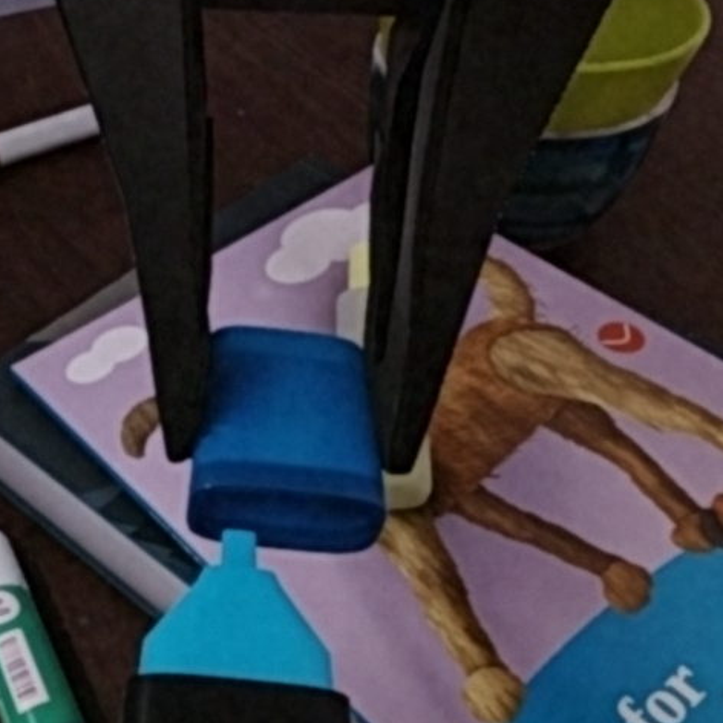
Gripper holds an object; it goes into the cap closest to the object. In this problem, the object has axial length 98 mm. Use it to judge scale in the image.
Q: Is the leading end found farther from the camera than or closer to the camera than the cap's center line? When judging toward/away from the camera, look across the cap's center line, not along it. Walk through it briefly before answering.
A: Leading end at [239, 530], cap at [285, 521]
Gap along the axis ≈ 0.3 mm
Pushed straight in, it lands at [239, 528]
Its miss has a component of 7.3 px farther from the camera
Scale that way ≈ 4.32 px/mm
Offset = 7.3 / 4.32 = 1.7 mm
Final answer: Farther
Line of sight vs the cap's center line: 54°
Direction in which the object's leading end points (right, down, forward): [0.04, -0.82, 0.58]
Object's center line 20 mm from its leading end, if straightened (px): [236, 661]
